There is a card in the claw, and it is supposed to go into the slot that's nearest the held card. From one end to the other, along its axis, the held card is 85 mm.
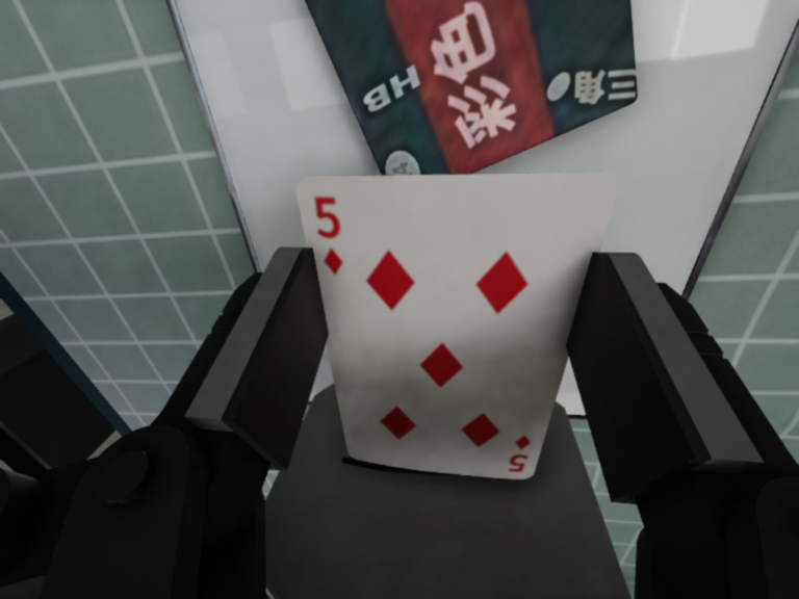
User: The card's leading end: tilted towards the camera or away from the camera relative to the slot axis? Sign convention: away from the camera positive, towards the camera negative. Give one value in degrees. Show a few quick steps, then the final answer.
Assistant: If it were straight, the card would be seen about 31° from end-on
It's seen about 31° from end-on
Its tail end leans 31 - 31 = 0°
Answer: 0
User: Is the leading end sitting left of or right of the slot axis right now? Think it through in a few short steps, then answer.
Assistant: Leading end at (436, 470), slot at (426, 468)
Gap along the axis ≈ 7.4 mm
Pushed straight in, it lands at (437, 484)
Its miss has a component of 10.0 px right
Scale that way ≈ 3.12 px/mm
Offset = 10.0 / 3.12 = 3.2 mm
Answer: right
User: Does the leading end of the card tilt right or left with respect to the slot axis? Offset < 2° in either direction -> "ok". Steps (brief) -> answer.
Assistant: Leading end at (436, 470)
50 mm back along its center line: (442, 339)
If it were straight, that would be at (430, 340)
The difference has a component of 12.9 px right
At about 4.48 px/mm, that's 12.9 / 4.48 = 2.9 mm
Its tail end leans asin(2.9 / 50) = 3° that way, so its leading end points left
Answer: left
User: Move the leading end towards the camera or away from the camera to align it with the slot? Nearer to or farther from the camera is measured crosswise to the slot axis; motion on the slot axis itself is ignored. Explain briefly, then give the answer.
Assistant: Leading end at (436, 470), slot at (426, 468)
Gap along the axis ≈ 7.4 mm
Pushed straight in, it lands at (437, 484)
Its miss has a component of 15.8 px towards the camera
Scale that way ≈ 3.05 px/mm
Offset = 15.8 / 3.05 = 5.2 mm
Answer: away
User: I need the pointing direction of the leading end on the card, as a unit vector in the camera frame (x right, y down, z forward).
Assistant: [0.03, 0.85, 0.52]
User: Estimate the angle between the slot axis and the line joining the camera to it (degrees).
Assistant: 32°
